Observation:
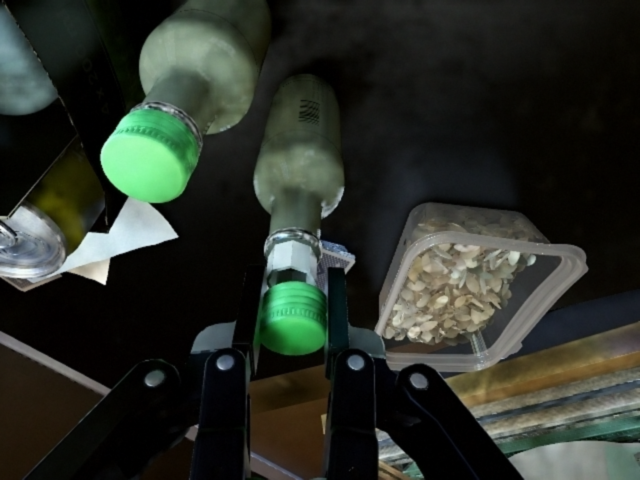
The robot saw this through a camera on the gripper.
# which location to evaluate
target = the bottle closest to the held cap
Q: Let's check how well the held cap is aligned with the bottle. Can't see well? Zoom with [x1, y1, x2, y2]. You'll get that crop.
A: [220, 260, 350, 390]
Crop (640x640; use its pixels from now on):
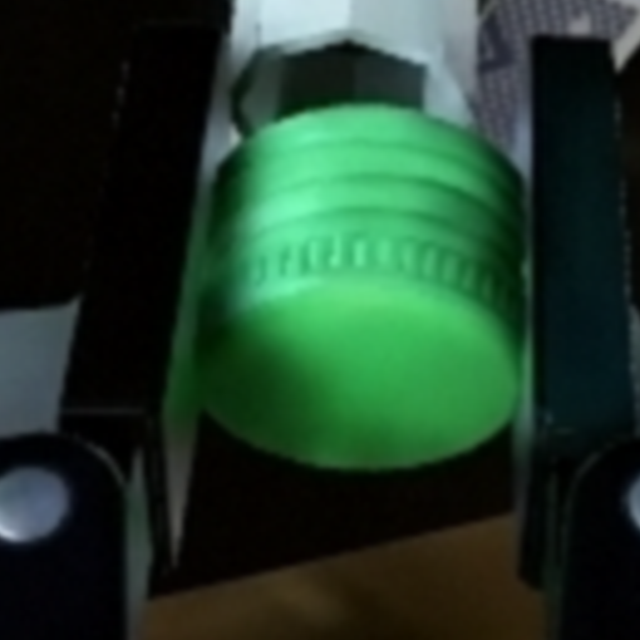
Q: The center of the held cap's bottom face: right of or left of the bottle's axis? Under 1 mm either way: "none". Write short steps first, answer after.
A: Leading end at (370, 198), bottle at (346, 112)
Gap along the axis ≈ 8.4 mm
Pushed straight on, it lands at (376, 115)
Its miss has a component of 29.8 px right
Scale that way ≈ 12.25 px/mm
Offset = 29.8 / 12.25 = 2.4 mm
=> right
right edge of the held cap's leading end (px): (532, 207)
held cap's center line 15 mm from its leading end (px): (362, 363)
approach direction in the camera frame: [0.01, -0.69, 0.72]
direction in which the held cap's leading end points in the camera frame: [-0.01, -0.69, 0.72]
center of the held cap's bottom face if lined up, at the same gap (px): (339, 195)
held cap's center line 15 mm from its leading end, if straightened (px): (359, 363)
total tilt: 1°
